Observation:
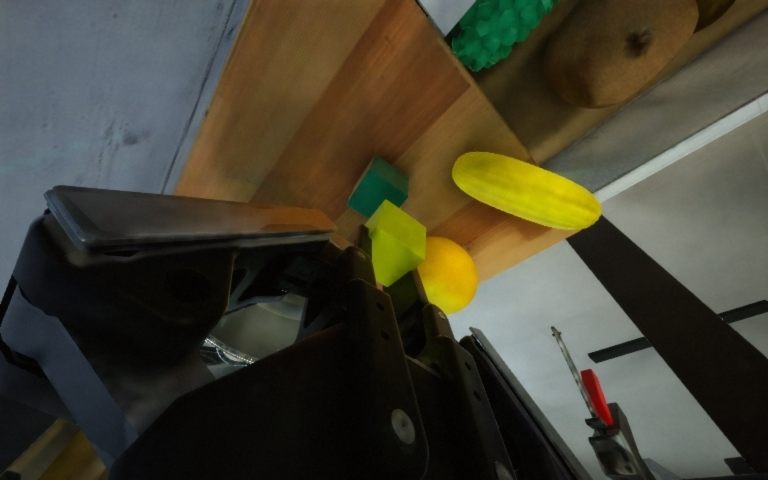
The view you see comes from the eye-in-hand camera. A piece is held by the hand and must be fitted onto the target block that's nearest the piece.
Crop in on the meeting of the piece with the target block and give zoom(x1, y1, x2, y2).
zoom(300, 120, 480, 300)
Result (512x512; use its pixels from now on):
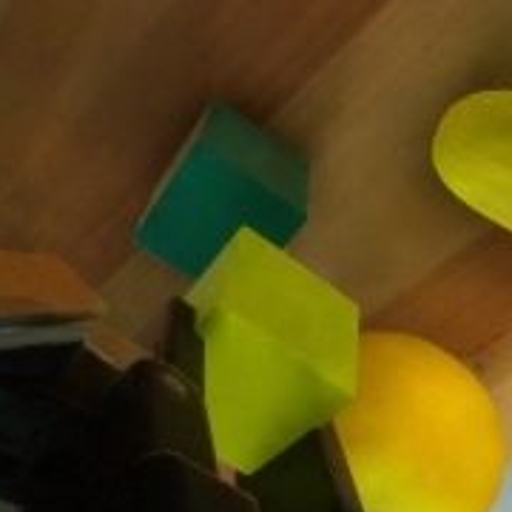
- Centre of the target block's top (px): [217, 231]
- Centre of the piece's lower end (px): [261, 311]
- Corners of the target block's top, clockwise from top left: [196, 142], [311, 219], [236, 307], [129, 242]
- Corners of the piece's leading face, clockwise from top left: [244, 221], [361, 305], [275, 388], [166, 317]
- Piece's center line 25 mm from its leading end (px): [243, 387]
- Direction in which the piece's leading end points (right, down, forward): [0.15, -0.58, 0.80]
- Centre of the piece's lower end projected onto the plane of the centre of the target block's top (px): [267, 265]
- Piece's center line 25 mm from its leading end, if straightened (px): [250, 390]

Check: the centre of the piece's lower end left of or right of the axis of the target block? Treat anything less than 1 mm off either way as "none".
Right

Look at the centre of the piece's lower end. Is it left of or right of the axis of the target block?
Right

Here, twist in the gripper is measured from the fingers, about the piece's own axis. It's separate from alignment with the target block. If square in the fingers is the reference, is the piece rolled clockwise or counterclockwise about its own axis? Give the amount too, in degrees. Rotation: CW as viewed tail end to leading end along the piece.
Counterclockwise, 5 degrees

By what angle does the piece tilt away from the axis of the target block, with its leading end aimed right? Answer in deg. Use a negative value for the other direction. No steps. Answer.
3

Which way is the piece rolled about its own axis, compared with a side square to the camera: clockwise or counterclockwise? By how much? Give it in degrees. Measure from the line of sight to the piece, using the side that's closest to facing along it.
Clockwise, 25 degrees

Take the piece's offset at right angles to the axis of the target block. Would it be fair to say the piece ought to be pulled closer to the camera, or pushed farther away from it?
pulled

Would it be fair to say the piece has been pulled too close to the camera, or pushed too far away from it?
pushed
